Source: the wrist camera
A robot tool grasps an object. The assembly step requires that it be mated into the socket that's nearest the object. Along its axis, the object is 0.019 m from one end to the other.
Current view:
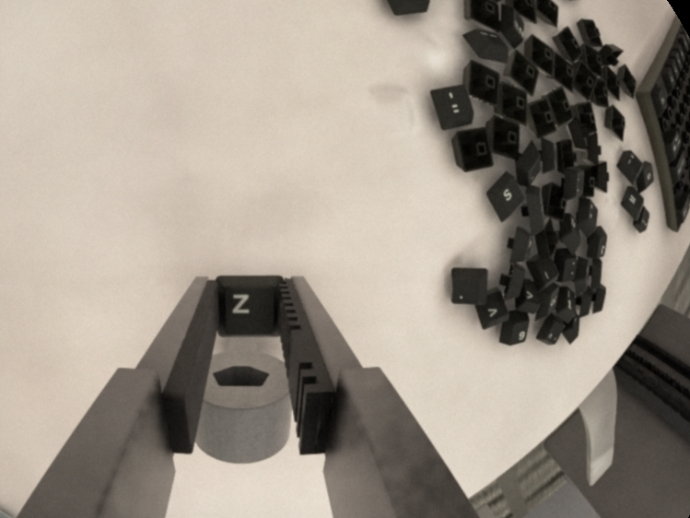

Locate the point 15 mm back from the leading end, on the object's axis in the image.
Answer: (249, 289)
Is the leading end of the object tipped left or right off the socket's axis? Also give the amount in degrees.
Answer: right, 1°
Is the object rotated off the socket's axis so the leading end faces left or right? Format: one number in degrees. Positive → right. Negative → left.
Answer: 1
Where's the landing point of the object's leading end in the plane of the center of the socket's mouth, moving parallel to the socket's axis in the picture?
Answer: (249, 393)
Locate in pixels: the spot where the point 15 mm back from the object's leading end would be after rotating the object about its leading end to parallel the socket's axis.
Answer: (250, 289)
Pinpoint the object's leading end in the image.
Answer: (249, 339)
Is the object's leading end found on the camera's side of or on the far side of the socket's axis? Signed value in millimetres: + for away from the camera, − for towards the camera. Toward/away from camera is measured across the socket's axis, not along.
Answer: -10.0
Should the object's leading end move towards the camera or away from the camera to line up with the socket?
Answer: away
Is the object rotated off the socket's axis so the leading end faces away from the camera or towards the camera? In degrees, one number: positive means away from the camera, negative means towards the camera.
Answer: 0
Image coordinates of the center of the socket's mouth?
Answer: (240, 375)
